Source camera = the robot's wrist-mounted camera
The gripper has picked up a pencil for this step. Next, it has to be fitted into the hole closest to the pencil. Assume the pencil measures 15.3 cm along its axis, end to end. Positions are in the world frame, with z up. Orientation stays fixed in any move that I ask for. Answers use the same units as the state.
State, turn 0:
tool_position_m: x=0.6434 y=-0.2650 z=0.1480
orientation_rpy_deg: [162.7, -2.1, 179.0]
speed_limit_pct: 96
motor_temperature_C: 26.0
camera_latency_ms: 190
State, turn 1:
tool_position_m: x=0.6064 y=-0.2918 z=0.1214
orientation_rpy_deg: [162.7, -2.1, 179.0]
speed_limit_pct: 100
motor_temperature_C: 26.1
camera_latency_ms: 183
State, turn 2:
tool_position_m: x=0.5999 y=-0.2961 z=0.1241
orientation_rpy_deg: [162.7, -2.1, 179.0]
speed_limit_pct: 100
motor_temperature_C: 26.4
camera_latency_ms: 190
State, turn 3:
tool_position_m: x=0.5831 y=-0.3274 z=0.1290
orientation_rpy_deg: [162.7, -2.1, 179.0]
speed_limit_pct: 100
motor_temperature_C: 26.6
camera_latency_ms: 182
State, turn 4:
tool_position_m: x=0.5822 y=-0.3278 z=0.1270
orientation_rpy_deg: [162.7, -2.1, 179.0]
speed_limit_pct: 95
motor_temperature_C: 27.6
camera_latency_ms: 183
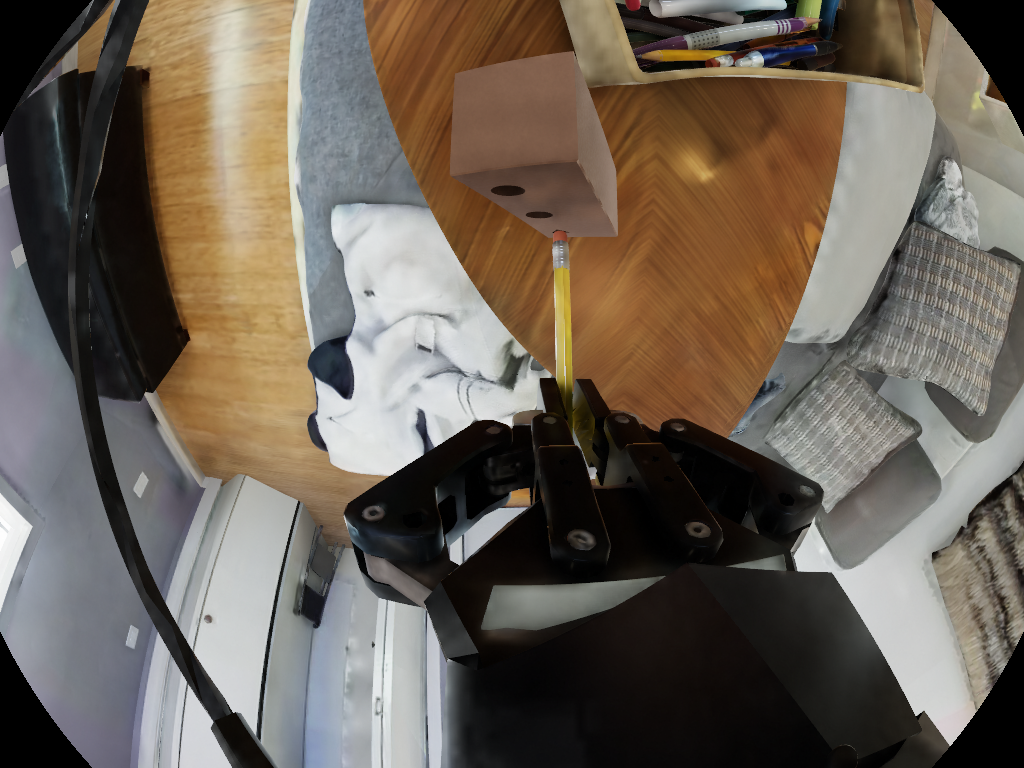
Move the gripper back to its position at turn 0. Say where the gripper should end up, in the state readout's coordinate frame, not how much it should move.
x=0.6434 y=-0.2650 z=0.1480

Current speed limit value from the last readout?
95%
